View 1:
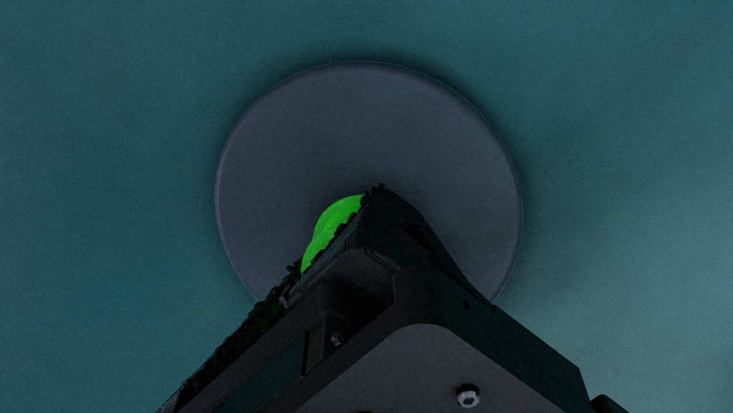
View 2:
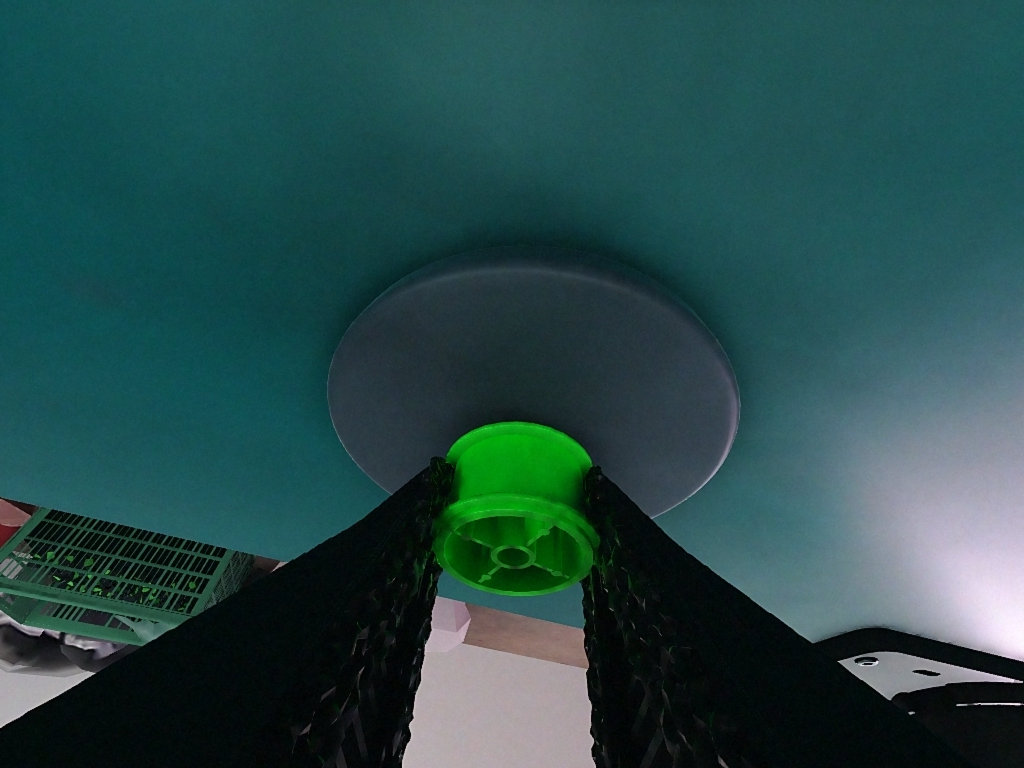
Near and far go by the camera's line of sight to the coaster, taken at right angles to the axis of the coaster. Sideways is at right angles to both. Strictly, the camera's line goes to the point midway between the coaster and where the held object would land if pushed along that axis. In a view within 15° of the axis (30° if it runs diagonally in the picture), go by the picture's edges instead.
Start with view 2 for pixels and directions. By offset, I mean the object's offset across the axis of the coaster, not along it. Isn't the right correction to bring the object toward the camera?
No
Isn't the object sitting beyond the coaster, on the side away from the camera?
No
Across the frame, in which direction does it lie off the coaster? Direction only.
left
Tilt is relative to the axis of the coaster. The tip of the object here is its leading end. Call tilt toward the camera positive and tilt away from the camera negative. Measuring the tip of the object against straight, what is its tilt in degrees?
-5°
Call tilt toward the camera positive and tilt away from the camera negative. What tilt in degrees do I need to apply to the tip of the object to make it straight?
+5°
